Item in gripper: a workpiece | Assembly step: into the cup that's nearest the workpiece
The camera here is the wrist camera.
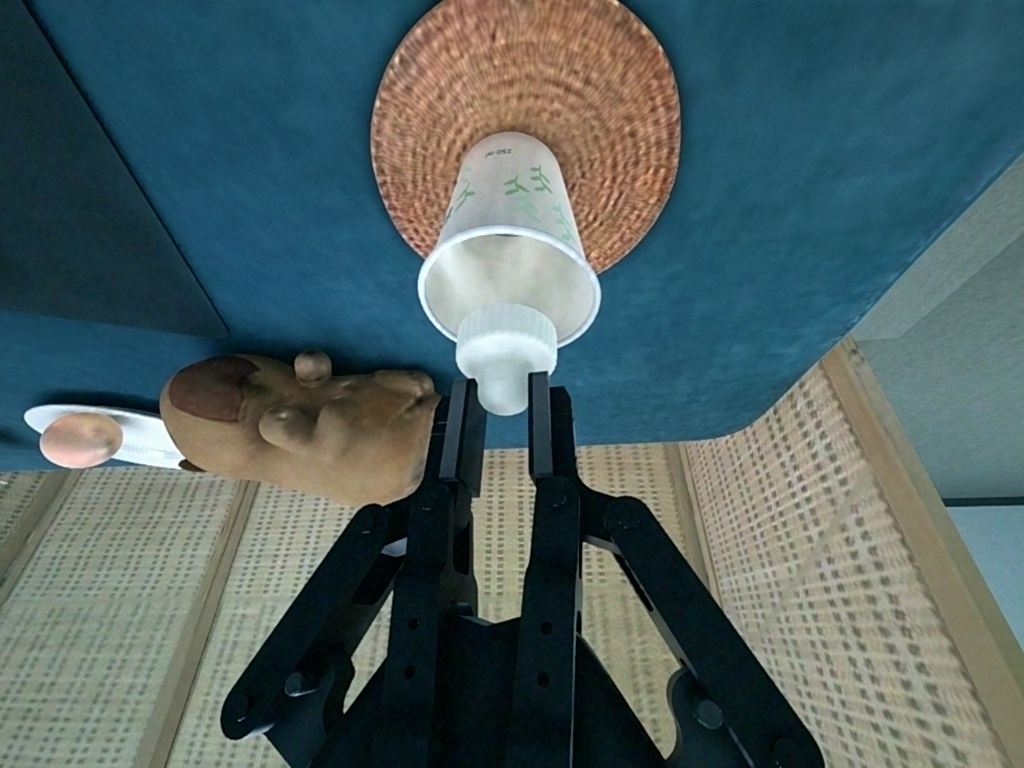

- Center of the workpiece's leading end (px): (507,337)
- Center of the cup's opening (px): (511,304)
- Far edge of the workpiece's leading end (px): (507,364)
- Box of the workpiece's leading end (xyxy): [458, 302, 556, 364]
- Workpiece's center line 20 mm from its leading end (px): (505,379)
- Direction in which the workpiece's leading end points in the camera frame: [0.03, -0.85, 0.52]
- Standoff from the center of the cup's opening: 14 mm
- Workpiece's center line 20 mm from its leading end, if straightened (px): (506,380)
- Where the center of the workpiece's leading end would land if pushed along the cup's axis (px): (507,309)
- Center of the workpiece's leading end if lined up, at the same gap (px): (511,332)
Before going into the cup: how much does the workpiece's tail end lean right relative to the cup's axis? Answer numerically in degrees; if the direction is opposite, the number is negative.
-1
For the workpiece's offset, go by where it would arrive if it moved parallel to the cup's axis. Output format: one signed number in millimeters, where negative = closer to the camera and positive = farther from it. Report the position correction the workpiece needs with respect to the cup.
-3
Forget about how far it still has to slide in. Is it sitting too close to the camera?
No
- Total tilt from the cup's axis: 1°
